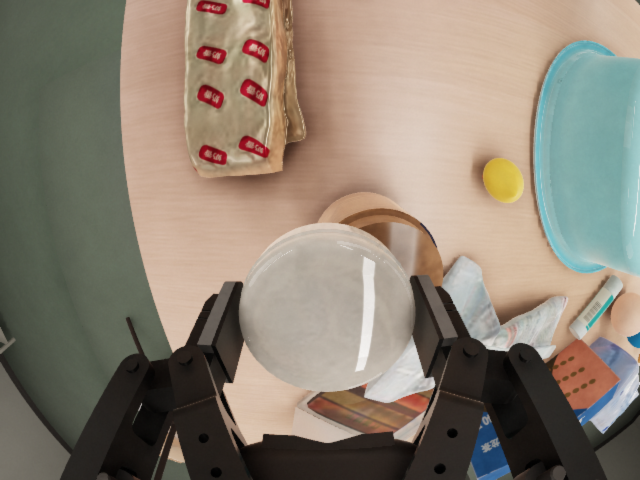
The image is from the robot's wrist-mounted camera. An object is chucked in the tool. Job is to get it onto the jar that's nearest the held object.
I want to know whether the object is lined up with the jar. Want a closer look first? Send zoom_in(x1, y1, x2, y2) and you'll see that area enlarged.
zoom_in(110, 80, 460, 430)
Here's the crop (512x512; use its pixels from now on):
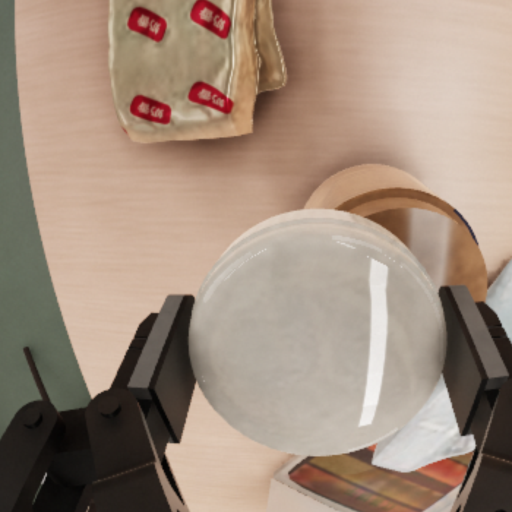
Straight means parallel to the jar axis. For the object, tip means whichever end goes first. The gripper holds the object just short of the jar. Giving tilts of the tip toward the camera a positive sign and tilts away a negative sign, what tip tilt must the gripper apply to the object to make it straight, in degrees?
+6°
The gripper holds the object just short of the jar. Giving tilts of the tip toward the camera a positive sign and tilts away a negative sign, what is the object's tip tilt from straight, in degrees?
-6°
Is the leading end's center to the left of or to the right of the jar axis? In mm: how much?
26.7 mm left
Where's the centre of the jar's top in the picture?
(399, 300)
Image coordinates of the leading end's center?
(317, 323)
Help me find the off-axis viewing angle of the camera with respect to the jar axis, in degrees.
31
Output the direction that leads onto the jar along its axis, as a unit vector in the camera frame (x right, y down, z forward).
[0.00, -0.32, 0.95]
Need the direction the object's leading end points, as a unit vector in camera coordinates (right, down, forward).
[0.02, -0.22, 0.98]
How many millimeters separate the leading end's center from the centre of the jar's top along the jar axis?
9.3 mm
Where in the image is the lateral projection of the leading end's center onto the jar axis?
(405, 314)
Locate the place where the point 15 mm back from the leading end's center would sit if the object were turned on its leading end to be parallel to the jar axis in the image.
(318, 352)
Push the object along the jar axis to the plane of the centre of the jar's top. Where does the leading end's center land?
(316, 308)
